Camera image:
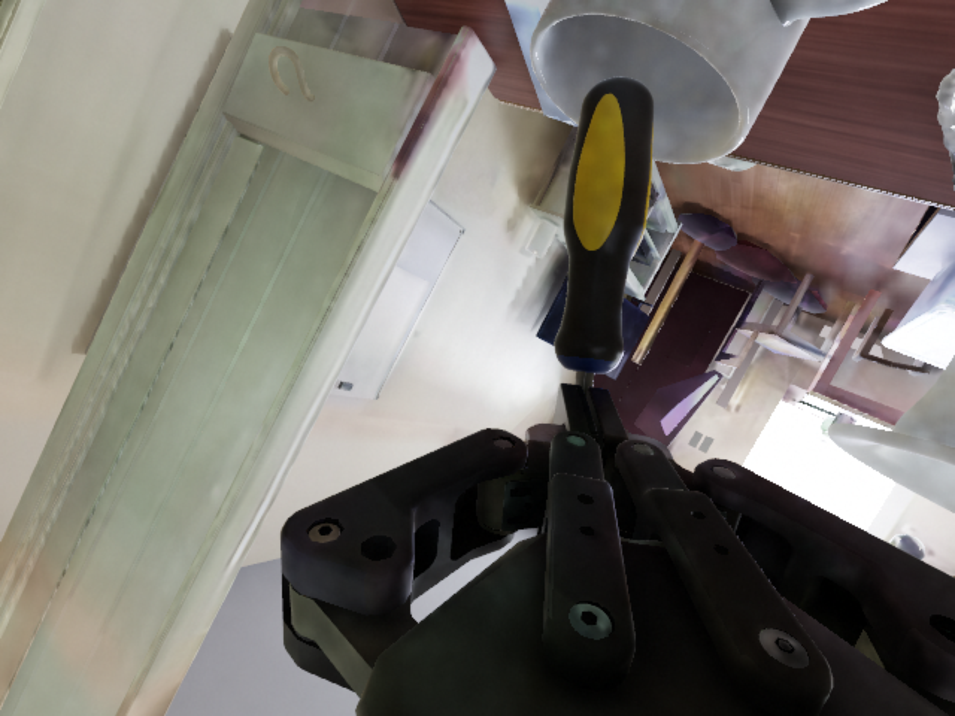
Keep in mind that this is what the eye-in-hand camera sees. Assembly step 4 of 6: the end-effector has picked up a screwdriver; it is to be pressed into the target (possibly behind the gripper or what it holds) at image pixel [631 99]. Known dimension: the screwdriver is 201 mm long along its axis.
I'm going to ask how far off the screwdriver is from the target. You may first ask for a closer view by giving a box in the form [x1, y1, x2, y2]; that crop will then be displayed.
[420, 0, 890, 470]
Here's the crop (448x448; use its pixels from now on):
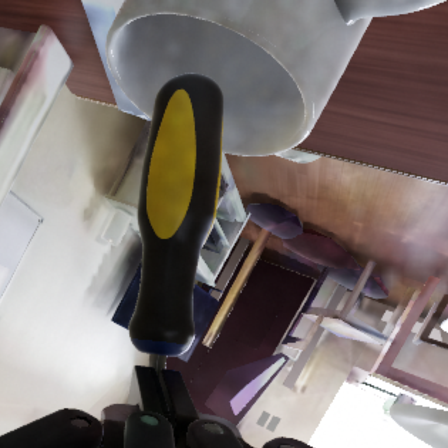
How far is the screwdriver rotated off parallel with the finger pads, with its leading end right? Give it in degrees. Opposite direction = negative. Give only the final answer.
0
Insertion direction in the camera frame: [0.46, -0.88, -0.07]
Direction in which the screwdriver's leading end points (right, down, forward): [0.12, -0.99, 0.02]
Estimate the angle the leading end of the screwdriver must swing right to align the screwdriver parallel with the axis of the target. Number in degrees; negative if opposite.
21
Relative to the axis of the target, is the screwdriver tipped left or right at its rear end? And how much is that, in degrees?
Right, 21°
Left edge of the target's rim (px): (111, 48)
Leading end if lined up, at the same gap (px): (199, 100)
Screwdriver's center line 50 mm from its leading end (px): (174, 220)
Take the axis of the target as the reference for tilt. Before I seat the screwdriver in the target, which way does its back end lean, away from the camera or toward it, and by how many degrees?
Toward the camera, by 5 degrees.
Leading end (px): (190, 83)
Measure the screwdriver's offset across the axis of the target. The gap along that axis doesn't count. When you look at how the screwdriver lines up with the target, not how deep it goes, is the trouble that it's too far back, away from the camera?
No
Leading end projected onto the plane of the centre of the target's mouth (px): (193, 78)
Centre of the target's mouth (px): (201, 94)
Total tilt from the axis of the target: 21°
